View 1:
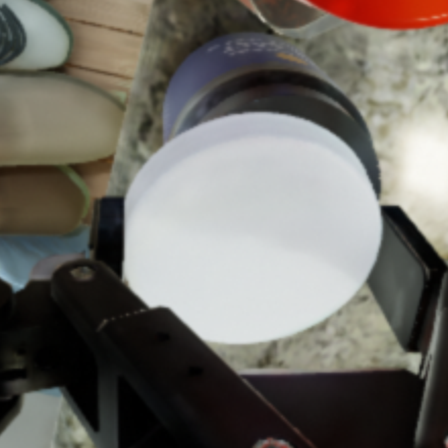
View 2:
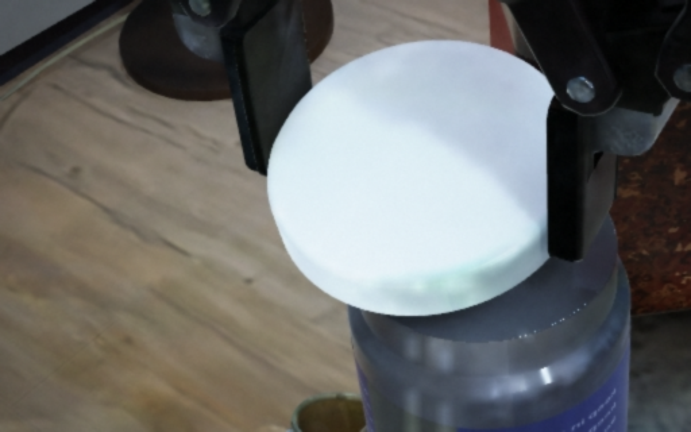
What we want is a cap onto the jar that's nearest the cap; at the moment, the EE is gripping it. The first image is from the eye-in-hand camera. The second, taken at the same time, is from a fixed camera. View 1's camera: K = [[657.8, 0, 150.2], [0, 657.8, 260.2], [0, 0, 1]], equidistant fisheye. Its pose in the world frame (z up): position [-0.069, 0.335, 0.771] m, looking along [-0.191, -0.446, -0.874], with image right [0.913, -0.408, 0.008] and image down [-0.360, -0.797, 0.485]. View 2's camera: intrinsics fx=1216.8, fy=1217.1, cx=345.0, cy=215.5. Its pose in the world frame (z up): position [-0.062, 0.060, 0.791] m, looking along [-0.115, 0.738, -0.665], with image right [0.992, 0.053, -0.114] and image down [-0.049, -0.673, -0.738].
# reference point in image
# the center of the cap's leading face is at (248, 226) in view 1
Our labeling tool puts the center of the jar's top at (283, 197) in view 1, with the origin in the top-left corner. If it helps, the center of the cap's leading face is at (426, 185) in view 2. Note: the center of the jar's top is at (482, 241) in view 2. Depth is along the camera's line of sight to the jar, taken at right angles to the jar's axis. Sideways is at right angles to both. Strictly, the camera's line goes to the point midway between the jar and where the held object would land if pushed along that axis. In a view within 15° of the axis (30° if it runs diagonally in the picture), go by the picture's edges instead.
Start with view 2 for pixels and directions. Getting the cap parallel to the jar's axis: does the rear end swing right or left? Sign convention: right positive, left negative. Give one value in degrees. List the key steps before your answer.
Leading end at (426, 185)
10 mm back along its center line: (419, 156)
If it were straight, that would be at (423, 149)
The difference has a component of 4.2 px left
At about 4.82 px/mm, that's 4.2 / 4.82 = 0.9 mm
Its rear end leans asin(0.9 / 10) = 5° that way, so its leading end points right
So: +5
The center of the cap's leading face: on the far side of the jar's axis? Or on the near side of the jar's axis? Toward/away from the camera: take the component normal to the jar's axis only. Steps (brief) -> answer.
View 2: leading end at (426, 185), jar at (482, 241)
View 1: leading end at (248, 226), jar at (283, 197)
Let g be the gap along the axis, d the offset away from view 2's camera, and s the offset to the right in view 2
s ≈ -11.2 mm
In view 2 it looks 12.6 mm out along the axis: 0.73 g + 0.69 d + 0.02 s = 12.6
In view 1 it looks 3.0 mm out along the axis: 0.44 g - 0.9 d + 0.03 s = 3.0
Solving: g = 14.4 mm, d = 3.3 mm
So: Far side
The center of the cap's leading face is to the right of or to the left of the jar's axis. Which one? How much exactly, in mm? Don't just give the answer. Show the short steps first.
Leading end at (426, 185), jar at (482, 241)
Gap along the axis ≈ 14.4 mm
Pushed straight on, it lands at (430, 234)
Its miss has a component of 51.1 px left
Scale that way ≈ 4.56 px/mm
Offset = 51.1 / 4.56 = 11.2 mm
So: 11.2 mm left
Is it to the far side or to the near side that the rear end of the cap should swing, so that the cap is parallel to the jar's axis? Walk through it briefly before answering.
If it were straight, the cap would be seen about 49° from end-on
It's seen about 39° from end-on
Its rear end leans 49 - 39 = 10° to the near side, so its leading end points to the far side
So: Far side
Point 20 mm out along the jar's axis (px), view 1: (298, 229)
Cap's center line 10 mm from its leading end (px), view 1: (254, 251)
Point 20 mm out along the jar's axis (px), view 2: (478, 171)
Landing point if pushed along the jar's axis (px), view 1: (241, 203)
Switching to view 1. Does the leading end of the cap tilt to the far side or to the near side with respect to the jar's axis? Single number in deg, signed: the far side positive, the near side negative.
-11
